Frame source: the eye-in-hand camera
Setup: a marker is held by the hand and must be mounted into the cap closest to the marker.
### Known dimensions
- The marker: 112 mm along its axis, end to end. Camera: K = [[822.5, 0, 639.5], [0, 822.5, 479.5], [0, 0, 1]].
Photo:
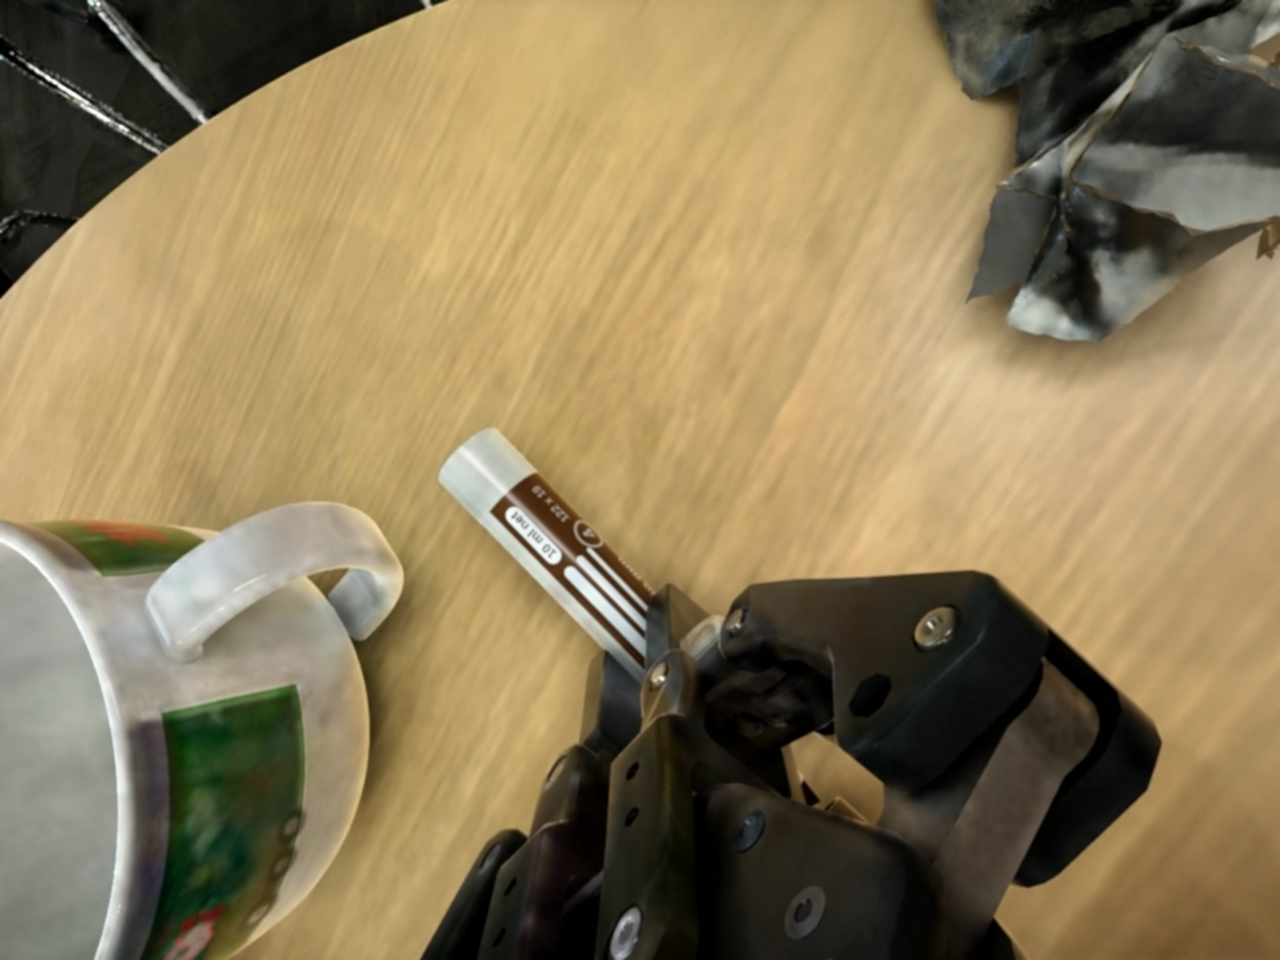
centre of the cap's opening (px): x=815, y=821
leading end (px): x=815, y=808
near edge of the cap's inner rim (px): x=816, y=823
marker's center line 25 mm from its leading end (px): x=734, y=724
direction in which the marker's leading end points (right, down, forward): [0.70, 0.70, -0.12]
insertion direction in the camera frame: [0.68, 0.65, -0.34]
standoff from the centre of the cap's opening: 1.8 mm
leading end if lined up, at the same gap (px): x=809, y=815
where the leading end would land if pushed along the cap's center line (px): x=821, y=814
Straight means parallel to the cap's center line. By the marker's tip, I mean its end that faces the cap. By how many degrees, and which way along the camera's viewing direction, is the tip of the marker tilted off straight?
13° away from the camera
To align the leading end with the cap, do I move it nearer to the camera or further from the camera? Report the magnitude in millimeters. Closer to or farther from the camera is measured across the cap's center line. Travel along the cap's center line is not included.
Can't tell exactly from this view: probably between 3.0 mm nearer and 10.0 mm further. A closer look or another angle would help.
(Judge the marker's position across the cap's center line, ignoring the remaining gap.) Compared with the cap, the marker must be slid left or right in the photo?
Left
